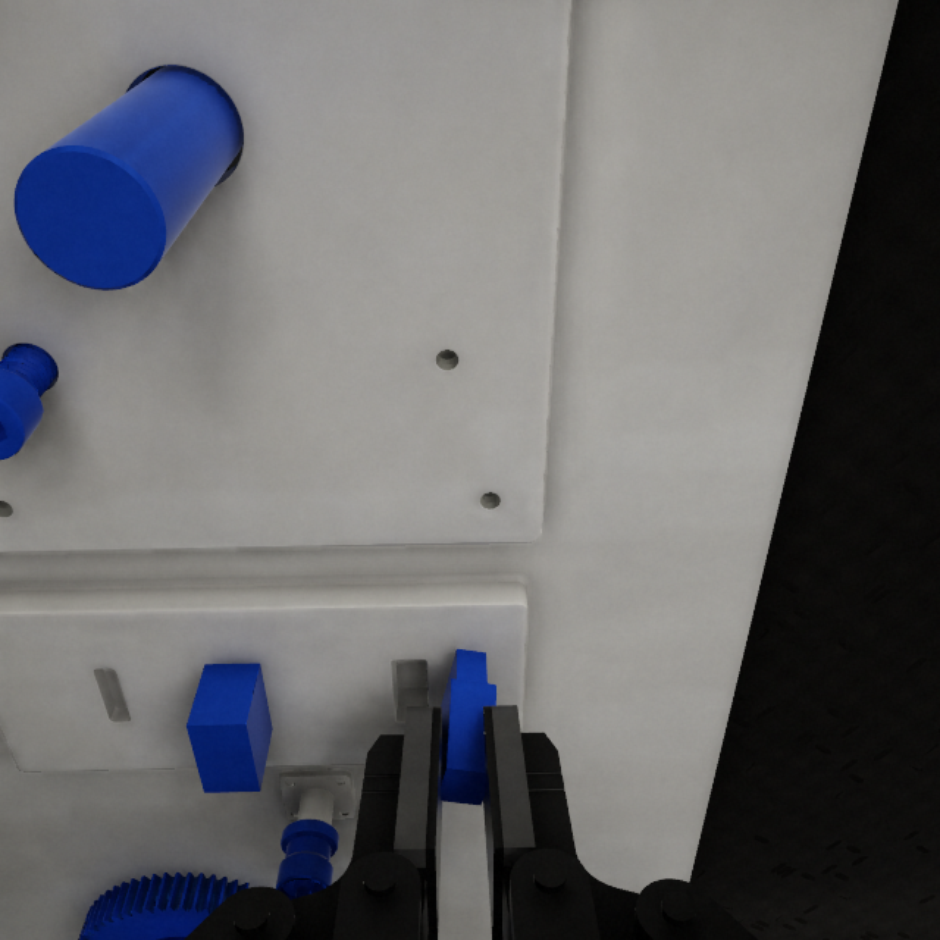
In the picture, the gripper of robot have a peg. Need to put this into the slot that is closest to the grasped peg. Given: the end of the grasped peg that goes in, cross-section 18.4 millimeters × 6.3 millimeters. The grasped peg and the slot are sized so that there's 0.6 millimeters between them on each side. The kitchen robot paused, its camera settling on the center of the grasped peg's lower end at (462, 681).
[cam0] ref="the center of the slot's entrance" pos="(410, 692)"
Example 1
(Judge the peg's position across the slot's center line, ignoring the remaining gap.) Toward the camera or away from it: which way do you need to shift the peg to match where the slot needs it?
Away
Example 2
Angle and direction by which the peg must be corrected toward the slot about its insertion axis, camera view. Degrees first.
12° counterclockwise
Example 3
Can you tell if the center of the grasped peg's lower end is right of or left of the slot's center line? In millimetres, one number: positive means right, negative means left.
11
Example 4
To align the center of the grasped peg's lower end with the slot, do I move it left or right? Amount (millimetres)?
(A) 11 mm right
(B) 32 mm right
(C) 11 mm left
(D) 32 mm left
C
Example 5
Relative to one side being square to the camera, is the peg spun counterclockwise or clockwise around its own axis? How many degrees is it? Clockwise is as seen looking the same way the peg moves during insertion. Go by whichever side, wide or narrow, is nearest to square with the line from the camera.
12° clockwise
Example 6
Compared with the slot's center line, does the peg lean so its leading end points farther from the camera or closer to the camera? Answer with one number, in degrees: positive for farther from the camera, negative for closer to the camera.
0
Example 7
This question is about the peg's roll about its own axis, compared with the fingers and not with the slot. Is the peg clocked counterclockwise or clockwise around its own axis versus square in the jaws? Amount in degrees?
12° clockwise
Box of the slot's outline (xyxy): [390, 660, 429, 722]
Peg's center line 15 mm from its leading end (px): (463, 737)
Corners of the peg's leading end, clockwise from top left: (456, 648), (486, 652), (468, 711), (440, 708)
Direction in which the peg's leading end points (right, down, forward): [-0.02, -0.55, 0.83]
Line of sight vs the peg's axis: 47°
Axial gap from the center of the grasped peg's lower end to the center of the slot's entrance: 2 mm
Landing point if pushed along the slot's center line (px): (462, 674)
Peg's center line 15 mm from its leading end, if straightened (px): (464, 737)
